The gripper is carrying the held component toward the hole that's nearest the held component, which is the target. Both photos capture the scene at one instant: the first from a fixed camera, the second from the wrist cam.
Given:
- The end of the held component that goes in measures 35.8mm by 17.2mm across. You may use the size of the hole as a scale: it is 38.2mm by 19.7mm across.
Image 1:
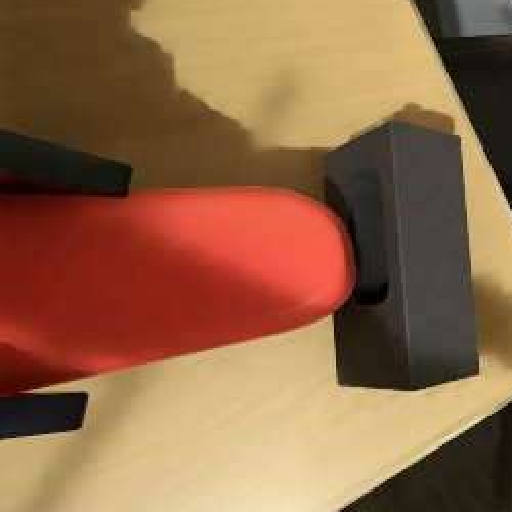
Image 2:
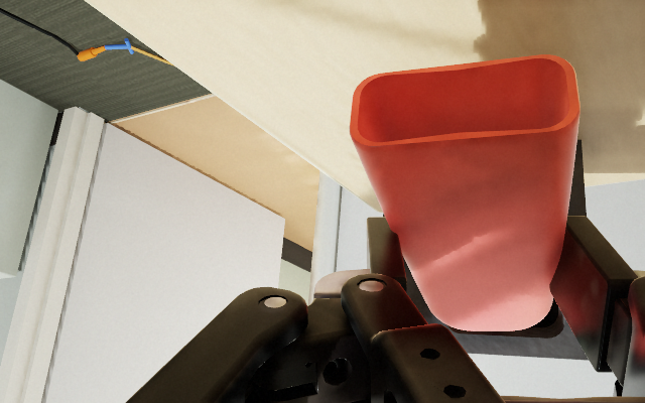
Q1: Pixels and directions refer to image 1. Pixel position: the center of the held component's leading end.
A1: x=350, y=251

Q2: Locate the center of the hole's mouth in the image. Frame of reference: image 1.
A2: x=366, y=236

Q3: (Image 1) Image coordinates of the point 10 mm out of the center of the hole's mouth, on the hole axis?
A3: x=324, y=235

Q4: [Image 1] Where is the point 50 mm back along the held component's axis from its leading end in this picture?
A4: x=77, y=286

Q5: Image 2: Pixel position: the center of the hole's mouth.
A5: x=503, y=306

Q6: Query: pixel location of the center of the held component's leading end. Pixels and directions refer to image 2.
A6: x=491, y=310

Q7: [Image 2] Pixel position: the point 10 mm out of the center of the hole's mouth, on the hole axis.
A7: x=505, y=312

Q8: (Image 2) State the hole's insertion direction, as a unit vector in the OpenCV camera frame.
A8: [0.21, -0.03, 0.98]

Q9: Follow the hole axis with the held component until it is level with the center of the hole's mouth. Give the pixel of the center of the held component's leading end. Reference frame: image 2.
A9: x=490, y=307

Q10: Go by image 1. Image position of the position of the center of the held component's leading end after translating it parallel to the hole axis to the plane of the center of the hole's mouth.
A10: x=368, y=251

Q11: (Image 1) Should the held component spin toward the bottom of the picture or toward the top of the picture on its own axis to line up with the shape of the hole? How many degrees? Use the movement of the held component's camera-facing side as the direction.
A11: down, 3°

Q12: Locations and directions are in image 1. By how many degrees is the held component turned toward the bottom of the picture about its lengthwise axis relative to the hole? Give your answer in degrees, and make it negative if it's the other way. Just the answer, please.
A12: -3

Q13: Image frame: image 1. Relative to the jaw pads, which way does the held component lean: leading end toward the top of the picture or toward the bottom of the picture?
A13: up

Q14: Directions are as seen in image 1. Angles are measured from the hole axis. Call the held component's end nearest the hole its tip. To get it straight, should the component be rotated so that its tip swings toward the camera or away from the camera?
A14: Away from the camera

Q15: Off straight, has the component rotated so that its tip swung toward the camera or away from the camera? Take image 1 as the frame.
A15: Toward the camera

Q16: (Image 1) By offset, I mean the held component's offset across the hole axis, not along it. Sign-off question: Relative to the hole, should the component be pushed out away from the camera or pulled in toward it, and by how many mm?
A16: Out away from the camera, 1 mm

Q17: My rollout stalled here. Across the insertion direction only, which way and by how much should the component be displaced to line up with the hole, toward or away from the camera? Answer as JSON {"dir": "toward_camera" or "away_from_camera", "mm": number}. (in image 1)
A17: {"dir": "away_from_camera", "mm": 1}

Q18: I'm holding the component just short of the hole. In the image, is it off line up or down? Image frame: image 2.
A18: down

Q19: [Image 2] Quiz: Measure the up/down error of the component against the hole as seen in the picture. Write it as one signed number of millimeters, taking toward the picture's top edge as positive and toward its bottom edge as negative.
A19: -1 mm
